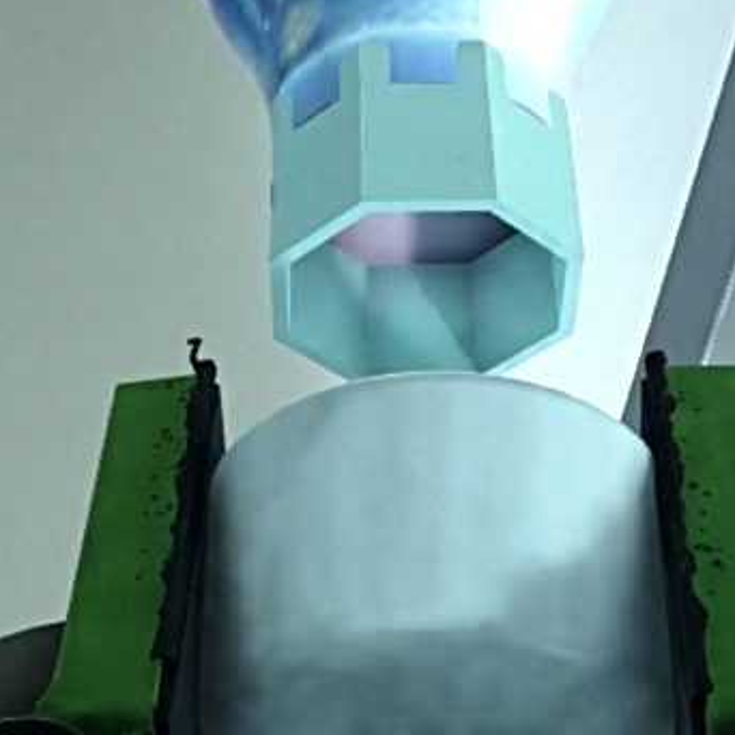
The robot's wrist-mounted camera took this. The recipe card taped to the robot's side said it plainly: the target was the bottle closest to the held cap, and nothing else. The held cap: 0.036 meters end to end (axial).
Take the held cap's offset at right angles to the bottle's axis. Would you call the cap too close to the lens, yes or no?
Yes
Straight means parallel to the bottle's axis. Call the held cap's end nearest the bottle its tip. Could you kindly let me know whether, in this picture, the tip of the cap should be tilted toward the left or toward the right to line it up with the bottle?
The tip should be tilted toward the left.
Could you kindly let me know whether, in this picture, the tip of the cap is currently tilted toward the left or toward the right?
The tip is tilted toward the right.
